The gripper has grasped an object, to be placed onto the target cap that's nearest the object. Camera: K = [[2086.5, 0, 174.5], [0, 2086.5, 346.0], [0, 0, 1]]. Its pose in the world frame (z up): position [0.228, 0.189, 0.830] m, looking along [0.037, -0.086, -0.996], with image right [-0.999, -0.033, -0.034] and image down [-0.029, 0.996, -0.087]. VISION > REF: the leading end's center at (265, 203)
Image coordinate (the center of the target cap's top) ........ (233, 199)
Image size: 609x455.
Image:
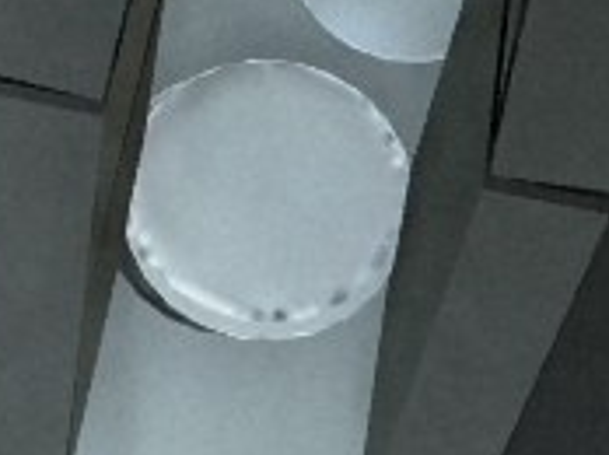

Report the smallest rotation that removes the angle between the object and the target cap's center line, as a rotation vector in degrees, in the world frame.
[-12, 2, 0]
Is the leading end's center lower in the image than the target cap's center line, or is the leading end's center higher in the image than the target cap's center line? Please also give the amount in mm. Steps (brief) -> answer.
Leading end at (265, 203), target cap at (233, 199)
Gap along the axis ≈ 10.9 mm
Pushed straight on, it lands at (264, 227)
Its miss has a component of 27.4 px down in the image
Scale that way ≈ 13.74 px/mm
Offset = 27.4 / 13.74 = 2.0 mm
Final answer: Lower, 2.0 mm
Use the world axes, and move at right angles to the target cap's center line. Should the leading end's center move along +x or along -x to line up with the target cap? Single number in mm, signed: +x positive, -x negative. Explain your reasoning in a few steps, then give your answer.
Move right ≈ -2.2 mm, along [-1.00, -0.03, 0.00]
Move down in the image ≈ -2.0 mm, along [-0.03, 1.00, 0.00]
x: -2.2 × -1.0 + -2.0 × -0.03 = 2.3 mm
Final answer: 2.3
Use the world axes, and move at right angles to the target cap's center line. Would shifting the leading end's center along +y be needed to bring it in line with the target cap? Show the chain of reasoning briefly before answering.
Move right ≈ -2.2 mm, along [-1.00, -0.03, 0.00]
Move down in the image ≈ -2.0 mm, along [-0.03, 1.00, 0.00]
y: -2.2 × -0.03 + -2.0 × 1.0 = -1.9 mm
Final answer: No
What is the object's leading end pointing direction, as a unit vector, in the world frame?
[0.03, 0.21, -0.98]
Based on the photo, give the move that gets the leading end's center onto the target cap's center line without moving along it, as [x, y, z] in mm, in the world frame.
[2.3, -1.9, 0.0]
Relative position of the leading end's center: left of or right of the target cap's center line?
Right
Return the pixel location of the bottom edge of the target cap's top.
(233, 333)
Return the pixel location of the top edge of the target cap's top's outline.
(232, 67)
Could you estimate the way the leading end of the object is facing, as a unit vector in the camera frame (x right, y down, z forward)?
[0.00, 0.29, 0.96]
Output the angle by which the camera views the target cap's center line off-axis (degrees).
9°
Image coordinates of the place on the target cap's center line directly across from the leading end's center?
(232, 174)
